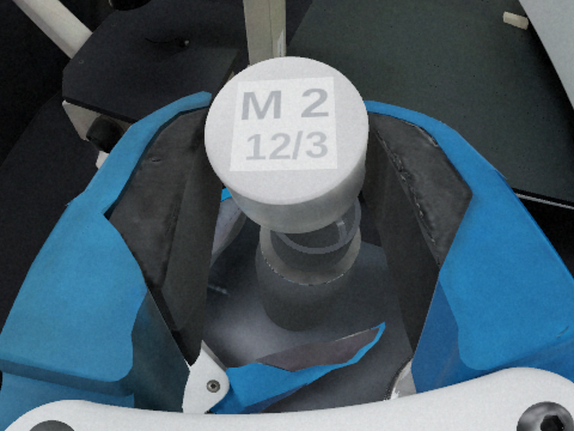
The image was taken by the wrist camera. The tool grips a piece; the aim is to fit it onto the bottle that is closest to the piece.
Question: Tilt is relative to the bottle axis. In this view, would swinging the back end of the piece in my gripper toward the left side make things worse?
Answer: Yes
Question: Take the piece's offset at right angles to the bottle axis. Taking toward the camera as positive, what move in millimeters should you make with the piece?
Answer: -3.3 mm
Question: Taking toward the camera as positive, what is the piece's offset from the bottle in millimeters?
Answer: 3.3 mm
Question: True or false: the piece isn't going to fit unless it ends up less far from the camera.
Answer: False
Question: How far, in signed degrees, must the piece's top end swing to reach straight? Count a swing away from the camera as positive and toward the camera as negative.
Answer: +11°
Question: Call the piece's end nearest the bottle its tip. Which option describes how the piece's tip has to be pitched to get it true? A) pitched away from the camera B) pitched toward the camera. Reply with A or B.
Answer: B
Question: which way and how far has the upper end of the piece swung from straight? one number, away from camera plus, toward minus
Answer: -11°
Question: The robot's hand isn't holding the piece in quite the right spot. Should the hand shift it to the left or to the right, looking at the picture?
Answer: It should shift it to the right.
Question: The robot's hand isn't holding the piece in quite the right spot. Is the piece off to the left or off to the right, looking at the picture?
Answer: It's off to the left.
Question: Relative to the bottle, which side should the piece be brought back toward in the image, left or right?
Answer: Right
